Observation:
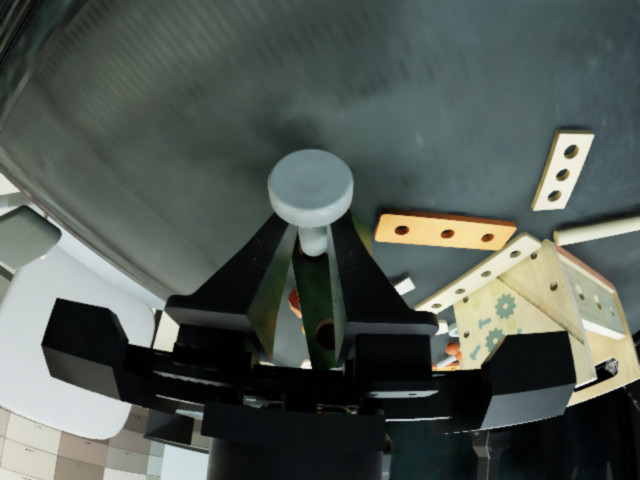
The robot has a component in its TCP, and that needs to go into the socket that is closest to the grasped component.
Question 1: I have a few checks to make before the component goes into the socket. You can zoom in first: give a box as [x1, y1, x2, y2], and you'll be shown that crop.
[240, 170, 350, 280]
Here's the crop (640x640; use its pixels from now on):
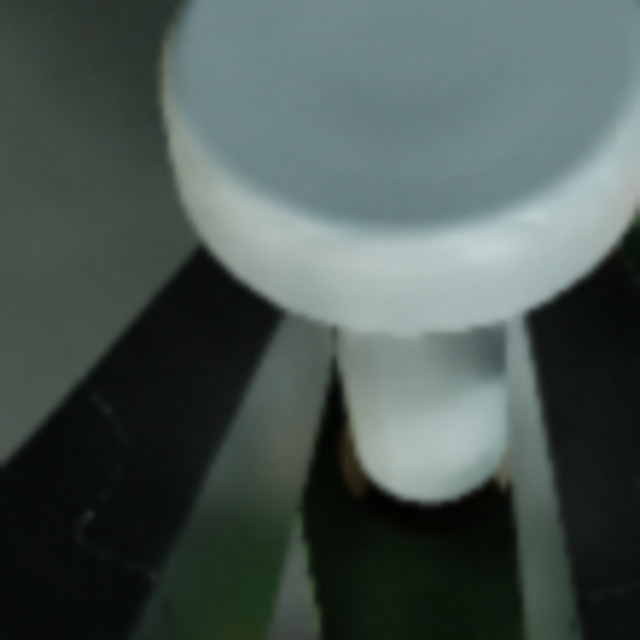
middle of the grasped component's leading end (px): (431, 434)
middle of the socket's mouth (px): (428, 447)
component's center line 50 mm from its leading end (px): (410, 82)
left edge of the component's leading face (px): (353, 439)
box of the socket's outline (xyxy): [341, 367, 515, 530]
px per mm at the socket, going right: 11.1
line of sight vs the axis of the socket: 21°
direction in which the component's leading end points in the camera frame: [0.01, 0.48, 0.88]
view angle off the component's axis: 28°
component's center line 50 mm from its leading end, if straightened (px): (415, 159)
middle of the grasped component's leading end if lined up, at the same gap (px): (427, 436)
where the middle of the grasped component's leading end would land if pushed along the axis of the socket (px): (431, 444)

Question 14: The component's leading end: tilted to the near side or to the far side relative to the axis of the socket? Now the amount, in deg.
near side, 7°

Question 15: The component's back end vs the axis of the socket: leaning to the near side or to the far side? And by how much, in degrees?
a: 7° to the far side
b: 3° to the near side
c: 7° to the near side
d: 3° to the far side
a

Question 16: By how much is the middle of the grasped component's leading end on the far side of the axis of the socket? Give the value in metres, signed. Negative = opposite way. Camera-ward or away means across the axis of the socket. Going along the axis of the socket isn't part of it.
+0.0002
